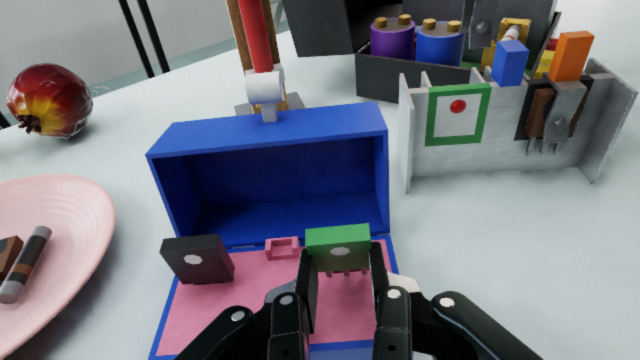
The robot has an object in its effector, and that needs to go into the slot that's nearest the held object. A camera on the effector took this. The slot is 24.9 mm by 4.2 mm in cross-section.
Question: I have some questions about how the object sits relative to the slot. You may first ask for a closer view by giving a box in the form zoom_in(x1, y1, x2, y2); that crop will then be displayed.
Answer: zoom_in(270, 200, 420, 350)
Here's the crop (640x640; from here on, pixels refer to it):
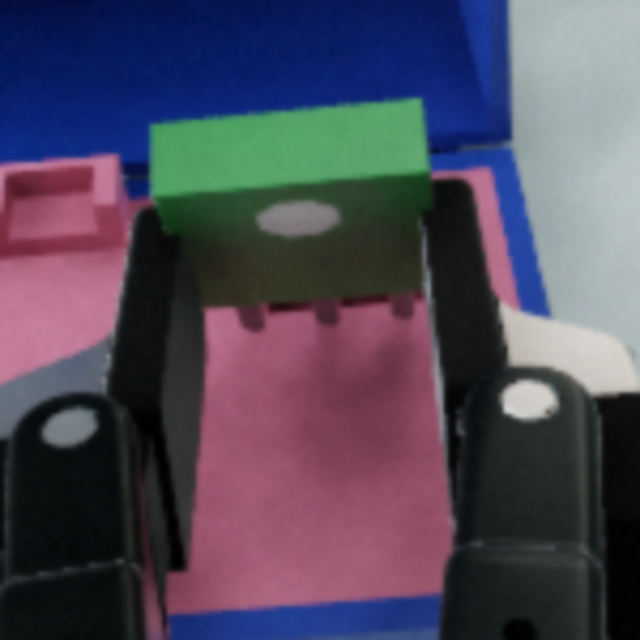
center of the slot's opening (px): (355, 294)
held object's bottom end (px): (330, 322)
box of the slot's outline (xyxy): [266, 276, 444, 313]
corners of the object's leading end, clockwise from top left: (250, 322), (409, 309), (411, 322), (251, 335)
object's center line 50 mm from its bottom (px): (291, 162)
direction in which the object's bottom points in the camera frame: [0.15, 0.56, 0.82]
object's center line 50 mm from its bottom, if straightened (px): (305, 62)
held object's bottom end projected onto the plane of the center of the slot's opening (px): (330, 328)
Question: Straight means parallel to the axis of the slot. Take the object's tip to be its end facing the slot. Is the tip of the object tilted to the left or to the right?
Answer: The tip is tilted to the right.
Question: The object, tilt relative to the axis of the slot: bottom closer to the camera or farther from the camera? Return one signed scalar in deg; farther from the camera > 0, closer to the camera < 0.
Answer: 16
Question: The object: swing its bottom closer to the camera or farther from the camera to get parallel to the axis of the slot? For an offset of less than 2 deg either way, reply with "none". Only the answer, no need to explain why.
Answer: closer
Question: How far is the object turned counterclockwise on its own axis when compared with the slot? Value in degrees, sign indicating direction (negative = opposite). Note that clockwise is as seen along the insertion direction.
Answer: -2
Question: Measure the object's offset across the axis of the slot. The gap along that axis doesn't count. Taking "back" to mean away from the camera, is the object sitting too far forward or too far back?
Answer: too far forward
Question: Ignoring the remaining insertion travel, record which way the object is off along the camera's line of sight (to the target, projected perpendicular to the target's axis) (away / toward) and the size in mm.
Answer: Toward, 5.4 mm
